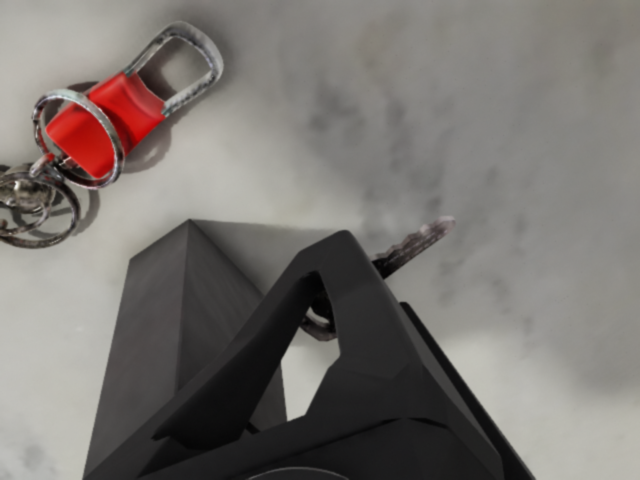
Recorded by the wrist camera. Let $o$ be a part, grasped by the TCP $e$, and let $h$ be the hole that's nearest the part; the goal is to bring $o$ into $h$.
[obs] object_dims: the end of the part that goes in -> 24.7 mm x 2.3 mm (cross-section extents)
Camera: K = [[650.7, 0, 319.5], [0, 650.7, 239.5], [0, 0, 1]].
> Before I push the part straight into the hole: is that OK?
Not yet. Shift the part 1.23 cm down in the image and 0.08 cm farther from the camera. Then slide it straight in.
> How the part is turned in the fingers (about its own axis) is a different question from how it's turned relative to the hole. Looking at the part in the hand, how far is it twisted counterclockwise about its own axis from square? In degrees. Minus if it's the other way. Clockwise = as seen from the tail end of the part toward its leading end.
2
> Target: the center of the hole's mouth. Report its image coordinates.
(237, 416)
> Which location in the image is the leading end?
(296, 322)
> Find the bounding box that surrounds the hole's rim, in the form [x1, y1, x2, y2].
[203, 383, 267, 447]
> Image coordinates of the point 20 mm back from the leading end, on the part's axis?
(363, 279)
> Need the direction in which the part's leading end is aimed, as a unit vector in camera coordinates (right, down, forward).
[-0.81, 0.55, 0.19]
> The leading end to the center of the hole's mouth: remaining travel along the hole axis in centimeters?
2.65 cm
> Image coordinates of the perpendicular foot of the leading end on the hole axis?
(322, 365)
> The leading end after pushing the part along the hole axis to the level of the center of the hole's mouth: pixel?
(211, 374)
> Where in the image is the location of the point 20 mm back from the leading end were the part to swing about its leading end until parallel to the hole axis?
(364, 281)
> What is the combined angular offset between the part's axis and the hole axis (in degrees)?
2
